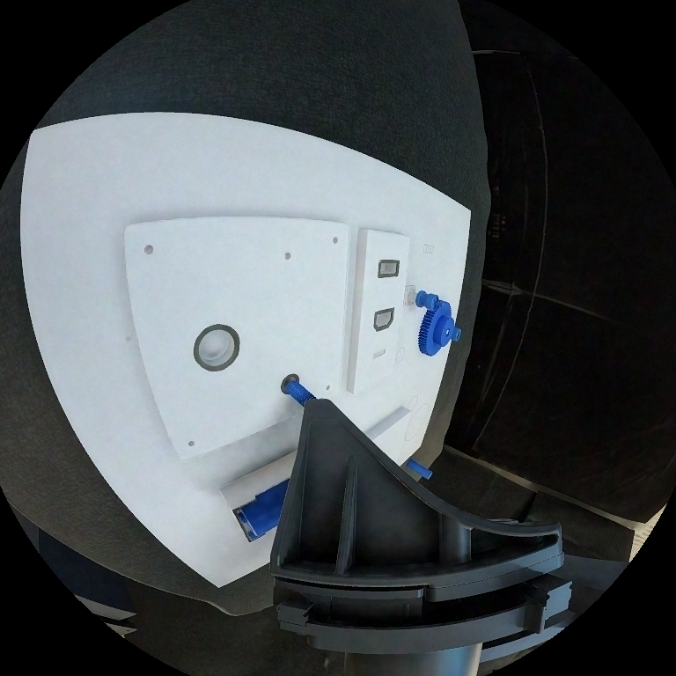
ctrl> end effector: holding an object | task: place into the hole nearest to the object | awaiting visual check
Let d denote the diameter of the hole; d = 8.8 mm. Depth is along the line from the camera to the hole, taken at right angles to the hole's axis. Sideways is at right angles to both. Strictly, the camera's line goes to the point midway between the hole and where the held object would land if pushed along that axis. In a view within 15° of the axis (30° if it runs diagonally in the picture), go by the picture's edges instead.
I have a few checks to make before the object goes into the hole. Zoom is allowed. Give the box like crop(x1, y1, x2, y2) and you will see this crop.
crop(250, 330, 350, 430)
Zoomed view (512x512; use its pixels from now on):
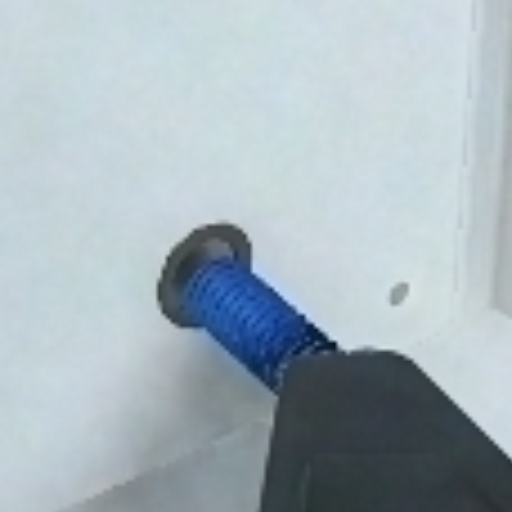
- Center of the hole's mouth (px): [205, 276]
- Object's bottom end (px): [212, 285]
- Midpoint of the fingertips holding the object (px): [369, 381]
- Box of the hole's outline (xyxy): [171, 240, 238, 312]
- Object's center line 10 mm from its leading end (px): [271, 339]
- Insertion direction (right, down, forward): [-0.68, -0.31, 0.66]
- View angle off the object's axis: 56 degrees
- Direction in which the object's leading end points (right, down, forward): [-0.71, -0.45, 0.54]
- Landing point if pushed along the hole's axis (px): [204, 278]
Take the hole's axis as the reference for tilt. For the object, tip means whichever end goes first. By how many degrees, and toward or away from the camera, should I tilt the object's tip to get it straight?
10 degrees, away from the camera.
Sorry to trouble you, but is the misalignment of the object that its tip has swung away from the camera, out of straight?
No
